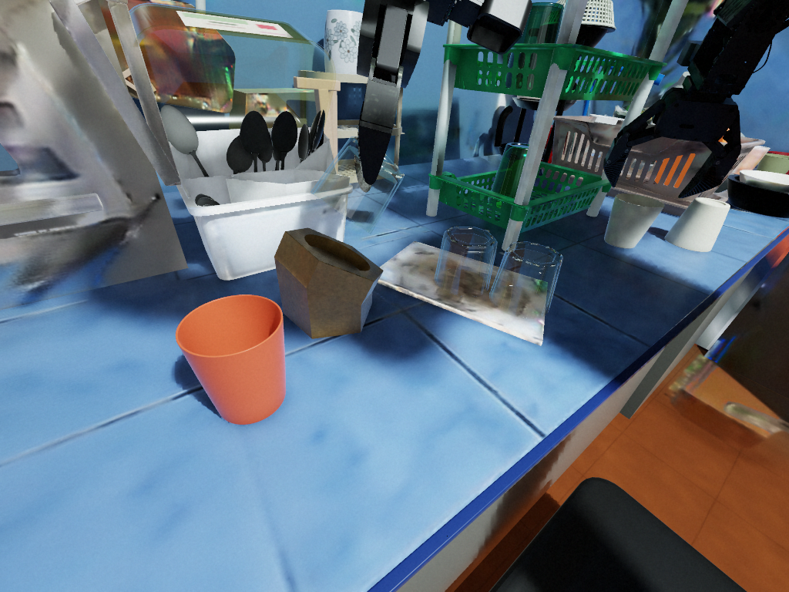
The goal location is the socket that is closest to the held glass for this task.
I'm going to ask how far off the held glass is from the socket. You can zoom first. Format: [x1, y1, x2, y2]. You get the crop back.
[250, 150, 400, 300]
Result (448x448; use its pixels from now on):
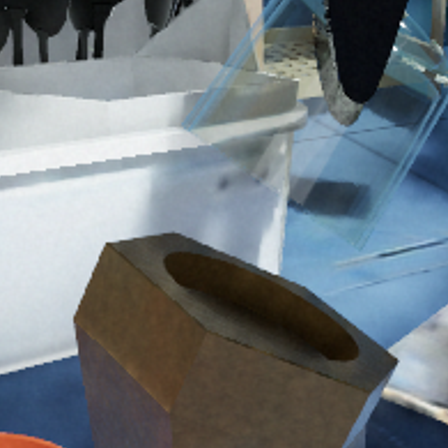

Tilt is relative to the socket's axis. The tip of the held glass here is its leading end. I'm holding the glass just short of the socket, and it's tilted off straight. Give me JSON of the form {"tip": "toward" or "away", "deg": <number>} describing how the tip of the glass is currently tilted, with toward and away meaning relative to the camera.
{"tip": "toward", "deg": 10}

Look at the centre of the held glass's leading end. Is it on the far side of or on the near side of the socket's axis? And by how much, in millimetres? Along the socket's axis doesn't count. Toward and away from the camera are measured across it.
Can't tell exactly from this view: probably between 7.0 mm to the near side and 7.0 mm to the far side. A closer look or another angle would help.

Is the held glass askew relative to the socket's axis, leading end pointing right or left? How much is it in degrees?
Left, 7 deg

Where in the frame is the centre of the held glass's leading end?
(273, 190)

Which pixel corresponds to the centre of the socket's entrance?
(264, 305)

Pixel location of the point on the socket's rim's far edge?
(273, 282)

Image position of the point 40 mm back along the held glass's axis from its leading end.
(336, 93)

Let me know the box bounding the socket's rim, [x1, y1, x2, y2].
[164, 252, 359, 361]

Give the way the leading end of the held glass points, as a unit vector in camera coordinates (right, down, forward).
[-0.57, 0.82, 0.09]

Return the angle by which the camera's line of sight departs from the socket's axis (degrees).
75 deg

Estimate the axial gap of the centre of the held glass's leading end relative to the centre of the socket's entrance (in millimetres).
39.1 mm

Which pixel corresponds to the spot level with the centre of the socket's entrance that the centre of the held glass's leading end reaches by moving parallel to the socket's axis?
(227, 288)

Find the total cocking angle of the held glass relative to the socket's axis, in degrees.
13 deg
